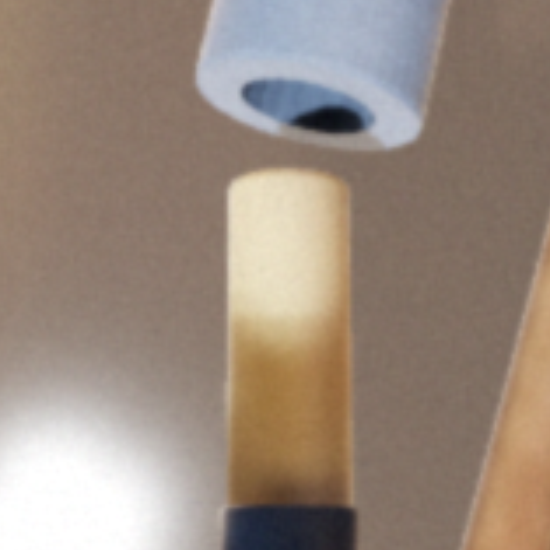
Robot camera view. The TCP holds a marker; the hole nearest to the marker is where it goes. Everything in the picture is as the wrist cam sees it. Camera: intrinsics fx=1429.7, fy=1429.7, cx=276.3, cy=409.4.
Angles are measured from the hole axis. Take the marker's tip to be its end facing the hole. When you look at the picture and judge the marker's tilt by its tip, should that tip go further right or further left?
The tip should go further right.
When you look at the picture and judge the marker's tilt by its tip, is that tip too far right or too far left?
The tip is too far left.
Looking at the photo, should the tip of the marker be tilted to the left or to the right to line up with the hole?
To the right.
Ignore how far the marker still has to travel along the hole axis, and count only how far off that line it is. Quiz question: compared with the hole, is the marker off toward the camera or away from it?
Toward it
